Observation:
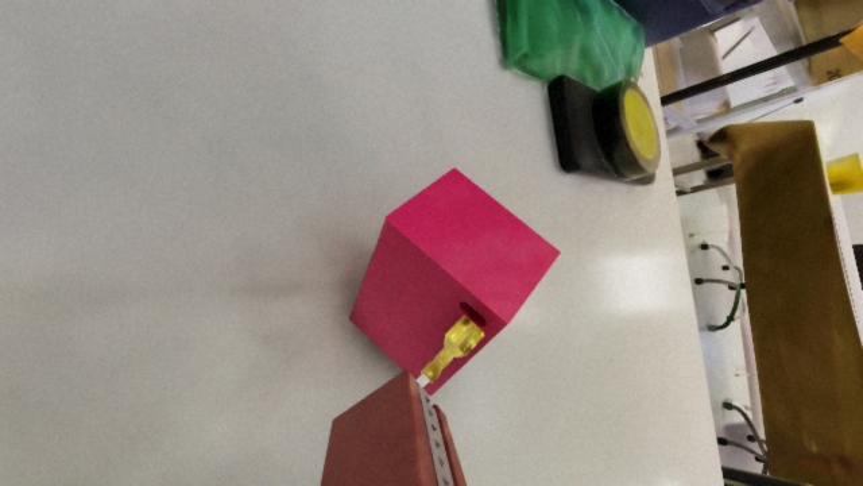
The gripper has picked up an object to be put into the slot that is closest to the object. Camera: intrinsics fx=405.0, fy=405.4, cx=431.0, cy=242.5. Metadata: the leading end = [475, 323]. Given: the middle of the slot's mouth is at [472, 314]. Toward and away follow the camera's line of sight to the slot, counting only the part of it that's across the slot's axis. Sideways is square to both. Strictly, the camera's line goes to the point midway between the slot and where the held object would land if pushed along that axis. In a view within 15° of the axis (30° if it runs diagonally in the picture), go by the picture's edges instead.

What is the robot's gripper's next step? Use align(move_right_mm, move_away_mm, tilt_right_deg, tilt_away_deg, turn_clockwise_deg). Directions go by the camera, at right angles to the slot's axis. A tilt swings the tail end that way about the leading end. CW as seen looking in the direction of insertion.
align(-2.0, -0.1, 1, -10, 0)
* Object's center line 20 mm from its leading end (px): [423, 385]
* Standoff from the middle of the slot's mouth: 1.7 mm
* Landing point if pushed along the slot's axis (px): [478, 319]
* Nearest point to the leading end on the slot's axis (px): [469, 318]
